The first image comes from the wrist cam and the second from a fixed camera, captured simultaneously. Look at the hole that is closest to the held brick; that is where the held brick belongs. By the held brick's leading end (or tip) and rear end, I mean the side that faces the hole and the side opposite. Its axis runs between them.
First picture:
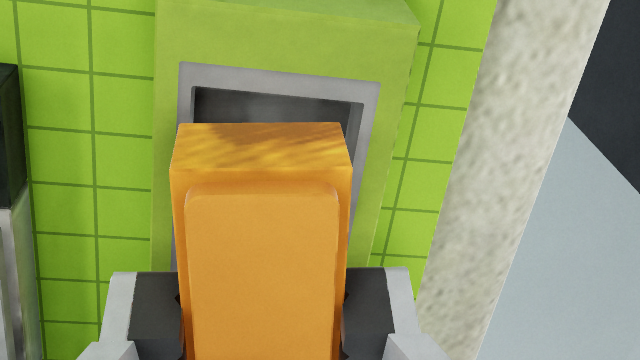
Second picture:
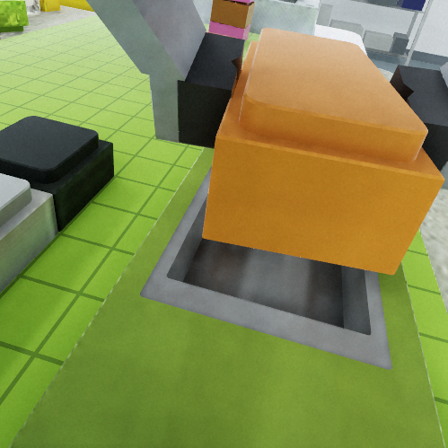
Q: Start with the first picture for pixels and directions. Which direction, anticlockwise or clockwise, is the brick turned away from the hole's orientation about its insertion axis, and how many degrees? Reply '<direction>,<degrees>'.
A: anticlockwise,6
